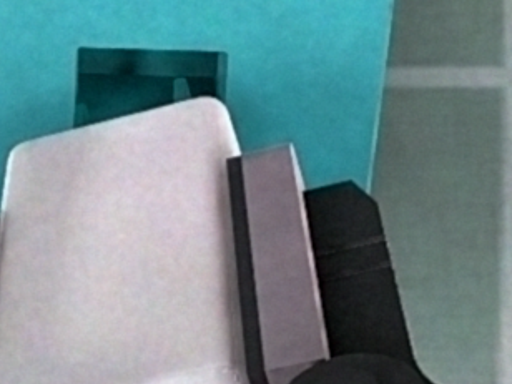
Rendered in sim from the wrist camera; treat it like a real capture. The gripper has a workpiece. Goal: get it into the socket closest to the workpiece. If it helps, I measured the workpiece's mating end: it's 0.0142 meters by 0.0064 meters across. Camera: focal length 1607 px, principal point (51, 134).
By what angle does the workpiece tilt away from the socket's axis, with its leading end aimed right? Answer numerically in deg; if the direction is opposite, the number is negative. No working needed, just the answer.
1
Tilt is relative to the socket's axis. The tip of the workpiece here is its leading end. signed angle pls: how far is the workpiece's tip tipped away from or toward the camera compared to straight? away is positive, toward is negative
-3°
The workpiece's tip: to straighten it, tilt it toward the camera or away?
Away, by 3°.
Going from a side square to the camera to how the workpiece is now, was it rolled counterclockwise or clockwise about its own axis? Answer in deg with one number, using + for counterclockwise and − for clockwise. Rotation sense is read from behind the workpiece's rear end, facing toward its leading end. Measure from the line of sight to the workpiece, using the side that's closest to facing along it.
17
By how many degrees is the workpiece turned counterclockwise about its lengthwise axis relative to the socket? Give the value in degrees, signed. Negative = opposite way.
19
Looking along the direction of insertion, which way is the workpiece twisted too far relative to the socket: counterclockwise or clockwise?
counterclockwise
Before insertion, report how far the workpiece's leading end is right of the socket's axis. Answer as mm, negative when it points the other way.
-1.8
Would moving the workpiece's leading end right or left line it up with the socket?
Right
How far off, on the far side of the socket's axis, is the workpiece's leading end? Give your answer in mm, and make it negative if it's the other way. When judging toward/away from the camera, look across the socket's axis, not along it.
0.4
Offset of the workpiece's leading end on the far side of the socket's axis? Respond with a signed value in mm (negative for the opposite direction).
0.4
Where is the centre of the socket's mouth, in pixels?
(150, 89)
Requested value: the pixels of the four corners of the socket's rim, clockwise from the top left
(75, 46), (228, 51), (223, 130), (73, 126)
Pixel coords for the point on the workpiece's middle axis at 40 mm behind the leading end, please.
(133, 309)
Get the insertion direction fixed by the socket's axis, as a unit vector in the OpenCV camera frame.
[0.04, -0.48, 0.88]
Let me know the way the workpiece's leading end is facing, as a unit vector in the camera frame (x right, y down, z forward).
[0.05, -0.52, 0.86]
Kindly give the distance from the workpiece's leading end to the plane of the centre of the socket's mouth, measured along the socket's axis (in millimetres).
5.1 mm
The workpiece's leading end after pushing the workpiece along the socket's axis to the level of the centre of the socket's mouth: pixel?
(135, 92)
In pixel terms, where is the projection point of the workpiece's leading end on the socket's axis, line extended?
(150, 108)
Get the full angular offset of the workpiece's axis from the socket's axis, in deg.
3°
